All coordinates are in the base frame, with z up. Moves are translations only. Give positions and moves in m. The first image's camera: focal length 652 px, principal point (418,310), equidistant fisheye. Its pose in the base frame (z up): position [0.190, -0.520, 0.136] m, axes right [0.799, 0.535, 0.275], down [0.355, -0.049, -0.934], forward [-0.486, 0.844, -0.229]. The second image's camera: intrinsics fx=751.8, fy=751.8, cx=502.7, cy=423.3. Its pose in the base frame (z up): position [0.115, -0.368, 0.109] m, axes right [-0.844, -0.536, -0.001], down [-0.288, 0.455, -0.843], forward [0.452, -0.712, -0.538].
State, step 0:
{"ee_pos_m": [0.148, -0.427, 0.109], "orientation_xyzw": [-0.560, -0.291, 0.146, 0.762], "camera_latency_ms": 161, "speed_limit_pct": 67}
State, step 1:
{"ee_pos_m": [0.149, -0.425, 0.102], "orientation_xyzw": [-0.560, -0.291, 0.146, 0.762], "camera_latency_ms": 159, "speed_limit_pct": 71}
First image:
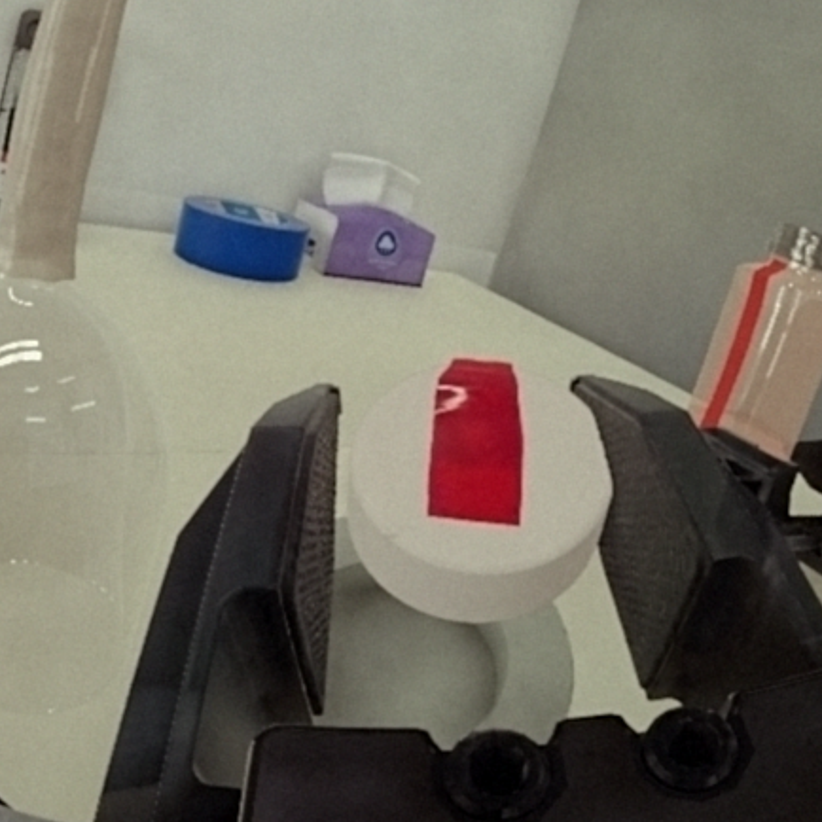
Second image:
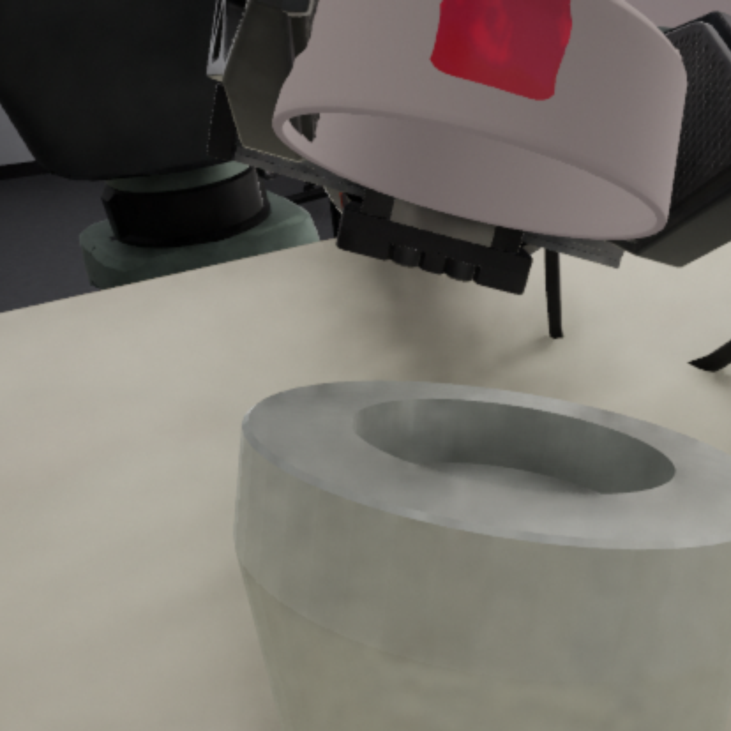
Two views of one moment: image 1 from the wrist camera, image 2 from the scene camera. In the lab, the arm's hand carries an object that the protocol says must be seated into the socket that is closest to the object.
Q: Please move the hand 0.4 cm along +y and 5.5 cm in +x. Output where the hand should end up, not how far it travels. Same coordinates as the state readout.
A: [0.204, -0.421, 0.102]
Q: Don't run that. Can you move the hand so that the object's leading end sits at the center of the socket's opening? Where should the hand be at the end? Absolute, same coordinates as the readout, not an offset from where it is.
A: [0.146, -0.429, 0.070]
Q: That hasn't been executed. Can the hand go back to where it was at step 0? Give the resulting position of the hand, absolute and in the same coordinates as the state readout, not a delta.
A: [0.148, -0.427, 0.109]
